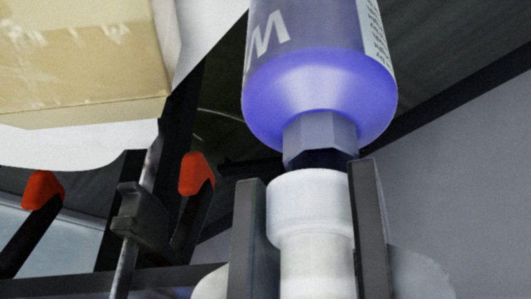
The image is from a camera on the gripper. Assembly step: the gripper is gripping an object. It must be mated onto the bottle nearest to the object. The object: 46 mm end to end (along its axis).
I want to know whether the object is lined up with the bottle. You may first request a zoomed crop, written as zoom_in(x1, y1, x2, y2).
zoom_in(180, 29, 450, 299)
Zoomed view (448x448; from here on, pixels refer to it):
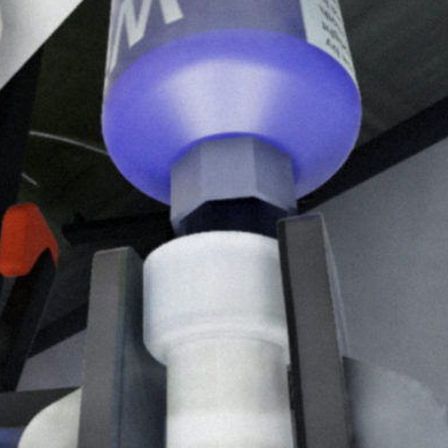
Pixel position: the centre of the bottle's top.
(234,228)
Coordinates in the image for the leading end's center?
(222,269)
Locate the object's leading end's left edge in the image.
(143,272)
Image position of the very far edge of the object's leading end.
(224,302)
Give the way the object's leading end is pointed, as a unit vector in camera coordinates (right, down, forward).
[0.03, -0.84, 0.54]
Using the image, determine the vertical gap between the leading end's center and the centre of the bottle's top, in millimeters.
5
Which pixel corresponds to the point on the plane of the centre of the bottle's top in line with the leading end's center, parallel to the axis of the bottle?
(221,246)
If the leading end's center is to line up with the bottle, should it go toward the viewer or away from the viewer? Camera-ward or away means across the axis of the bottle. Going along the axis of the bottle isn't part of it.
toward
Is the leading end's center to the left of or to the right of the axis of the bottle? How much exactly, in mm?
3 mm left
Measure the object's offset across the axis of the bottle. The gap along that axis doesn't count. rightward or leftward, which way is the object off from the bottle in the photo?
leftward
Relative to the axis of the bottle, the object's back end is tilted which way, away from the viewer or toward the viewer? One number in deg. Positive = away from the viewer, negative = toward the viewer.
+2
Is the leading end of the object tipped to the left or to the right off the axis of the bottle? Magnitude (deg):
0°
